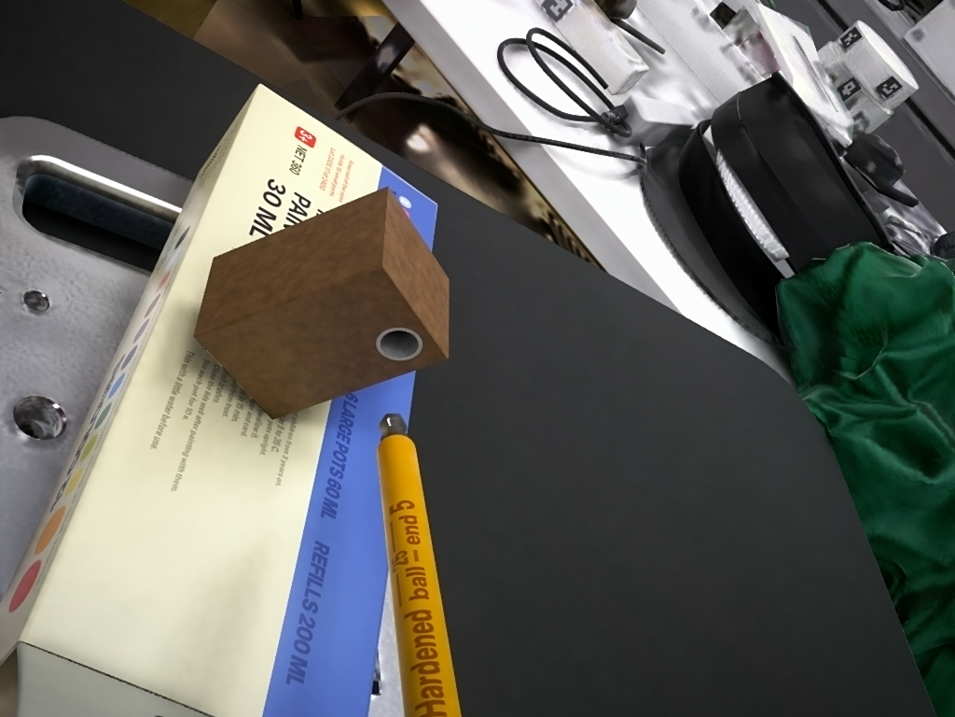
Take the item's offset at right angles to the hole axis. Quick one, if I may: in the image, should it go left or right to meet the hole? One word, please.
right

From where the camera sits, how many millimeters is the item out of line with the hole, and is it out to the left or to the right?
0.6 mm, to the left

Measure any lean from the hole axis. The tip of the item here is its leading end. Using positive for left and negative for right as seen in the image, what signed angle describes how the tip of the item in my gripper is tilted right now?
5°

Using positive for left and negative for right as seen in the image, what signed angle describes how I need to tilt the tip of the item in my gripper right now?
-5°

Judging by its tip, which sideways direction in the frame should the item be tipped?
Right

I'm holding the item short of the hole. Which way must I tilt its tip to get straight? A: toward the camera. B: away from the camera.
A

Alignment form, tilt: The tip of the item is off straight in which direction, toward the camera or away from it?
The tip is off straight by 20° away from the camera.

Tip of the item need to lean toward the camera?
Yes
